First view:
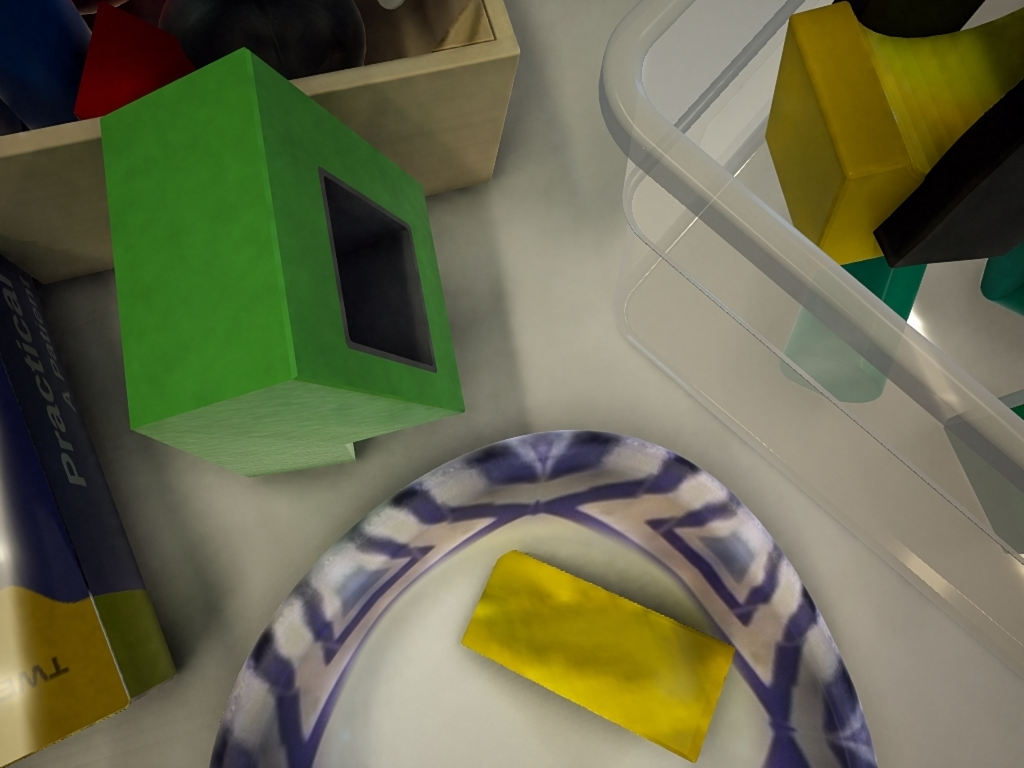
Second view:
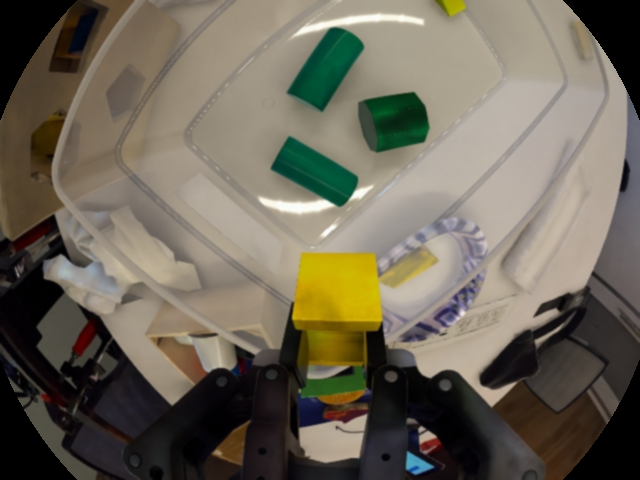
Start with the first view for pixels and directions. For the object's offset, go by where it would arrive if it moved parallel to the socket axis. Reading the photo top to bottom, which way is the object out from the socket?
Toward the bottom
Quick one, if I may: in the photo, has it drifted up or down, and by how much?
Down, 2.7 mm
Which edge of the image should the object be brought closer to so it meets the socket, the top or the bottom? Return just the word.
top
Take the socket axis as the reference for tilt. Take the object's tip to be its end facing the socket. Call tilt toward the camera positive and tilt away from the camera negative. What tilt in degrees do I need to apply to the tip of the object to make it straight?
-10°
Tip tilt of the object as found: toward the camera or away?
As found, the tip is tilted 10° toward the camera.
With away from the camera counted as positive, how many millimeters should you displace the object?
-3.5 mm
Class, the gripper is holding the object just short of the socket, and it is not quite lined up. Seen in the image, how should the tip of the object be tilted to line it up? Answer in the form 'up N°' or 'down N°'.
down 6°
